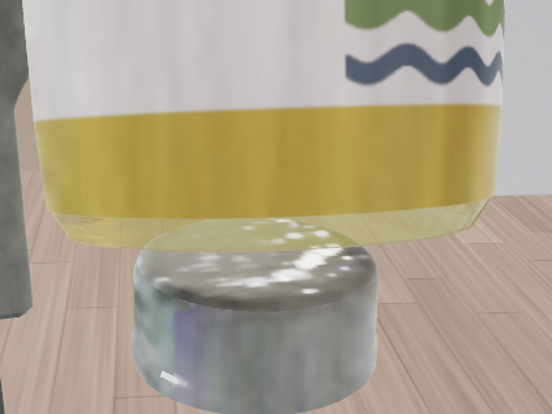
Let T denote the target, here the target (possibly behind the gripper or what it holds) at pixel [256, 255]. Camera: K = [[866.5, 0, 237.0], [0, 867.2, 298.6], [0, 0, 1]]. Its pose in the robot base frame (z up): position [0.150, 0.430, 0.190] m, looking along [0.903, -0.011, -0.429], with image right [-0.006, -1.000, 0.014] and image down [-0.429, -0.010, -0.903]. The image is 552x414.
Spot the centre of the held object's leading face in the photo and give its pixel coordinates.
(269, 225)

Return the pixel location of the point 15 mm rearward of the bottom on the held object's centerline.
(266, 120)

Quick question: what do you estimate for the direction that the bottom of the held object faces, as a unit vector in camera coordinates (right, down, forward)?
[0.03, 0.98, 0.18]

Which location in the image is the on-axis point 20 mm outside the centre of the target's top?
(259, 133)

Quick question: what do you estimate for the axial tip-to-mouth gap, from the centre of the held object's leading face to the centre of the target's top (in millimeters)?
9

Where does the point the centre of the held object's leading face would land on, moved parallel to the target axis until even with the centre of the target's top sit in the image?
(267, 281)

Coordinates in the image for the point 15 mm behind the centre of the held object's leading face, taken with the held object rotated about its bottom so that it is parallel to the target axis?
(272, 123)

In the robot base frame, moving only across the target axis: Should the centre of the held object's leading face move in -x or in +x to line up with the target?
+x

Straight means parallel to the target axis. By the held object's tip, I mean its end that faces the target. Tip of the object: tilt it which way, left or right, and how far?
3° to the left

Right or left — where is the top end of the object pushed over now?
It is pushed over to the left.

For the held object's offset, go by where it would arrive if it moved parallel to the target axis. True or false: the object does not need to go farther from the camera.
False

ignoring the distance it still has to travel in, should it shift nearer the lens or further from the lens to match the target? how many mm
further from the lens, 10 mm

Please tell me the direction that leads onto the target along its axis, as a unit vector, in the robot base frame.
[0.00, 0.00, -1.00]

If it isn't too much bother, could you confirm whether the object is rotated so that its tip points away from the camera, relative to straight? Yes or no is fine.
No

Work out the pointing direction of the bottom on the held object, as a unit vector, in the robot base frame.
[-0.26, -0.05, -0.97]

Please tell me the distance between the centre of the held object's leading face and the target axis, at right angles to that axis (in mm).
10
